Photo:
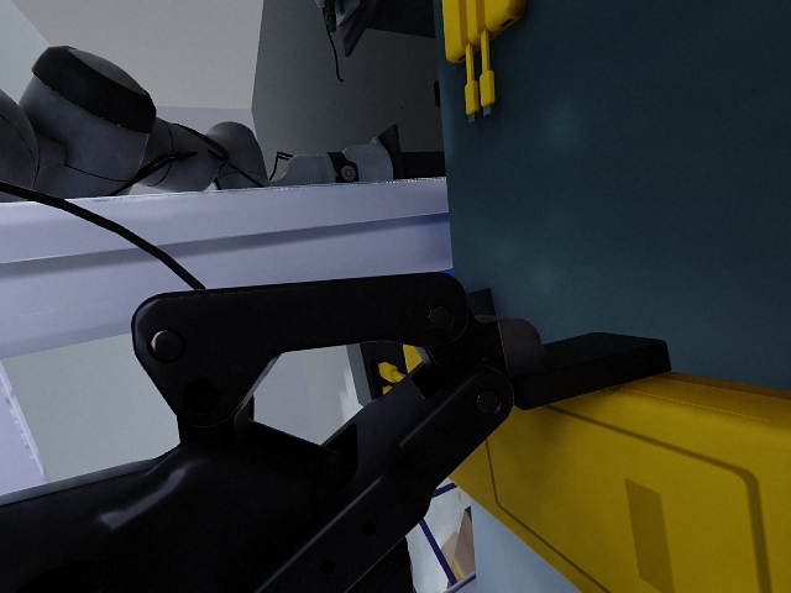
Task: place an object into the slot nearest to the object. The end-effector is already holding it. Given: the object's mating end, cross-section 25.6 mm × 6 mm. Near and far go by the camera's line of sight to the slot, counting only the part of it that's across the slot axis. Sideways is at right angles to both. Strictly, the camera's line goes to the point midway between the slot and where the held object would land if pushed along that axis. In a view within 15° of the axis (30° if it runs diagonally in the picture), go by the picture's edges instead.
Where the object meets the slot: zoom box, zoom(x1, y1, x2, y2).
zoom(310, 290, 440, 420)
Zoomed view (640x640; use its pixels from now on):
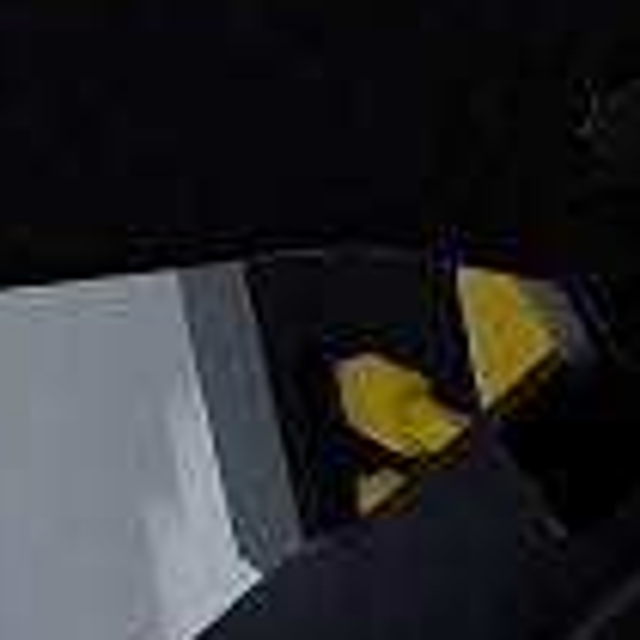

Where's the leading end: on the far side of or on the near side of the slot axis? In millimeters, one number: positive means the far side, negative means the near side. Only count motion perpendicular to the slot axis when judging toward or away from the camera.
-3.0

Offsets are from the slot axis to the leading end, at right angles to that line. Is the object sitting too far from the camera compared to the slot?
No

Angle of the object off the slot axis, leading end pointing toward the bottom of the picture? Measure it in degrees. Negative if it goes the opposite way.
-1

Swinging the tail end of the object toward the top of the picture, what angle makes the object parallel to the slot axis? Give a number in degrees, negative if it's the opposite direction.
1

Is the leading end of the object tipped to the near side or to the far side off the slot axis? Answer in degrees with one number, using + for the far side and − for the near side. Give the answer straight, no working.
-1

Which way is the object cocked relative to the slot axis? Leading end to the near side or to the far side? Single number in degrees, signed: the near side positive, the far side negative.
1

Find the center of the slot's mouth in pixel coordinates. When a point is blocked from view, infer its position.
(335, 434)

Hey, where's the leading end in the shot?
(351, 438)

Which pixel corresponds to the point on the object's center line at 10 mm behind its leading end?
(379, 453)

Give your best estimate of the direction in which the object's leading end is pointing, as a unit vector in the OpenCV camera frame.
[-0.42, 0.03, 0.91]

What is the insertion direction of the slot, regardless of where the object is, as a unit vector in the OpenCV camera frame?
[-0.41, 0.06, 0.91]

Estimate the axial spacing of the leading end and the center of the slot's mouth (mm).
12.2 mm

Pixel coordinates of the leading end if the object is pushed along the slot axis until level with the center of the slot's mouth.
(319, 423)

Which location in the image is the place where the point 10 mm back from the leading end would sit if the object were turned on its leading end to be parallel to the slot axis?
(379, 451)
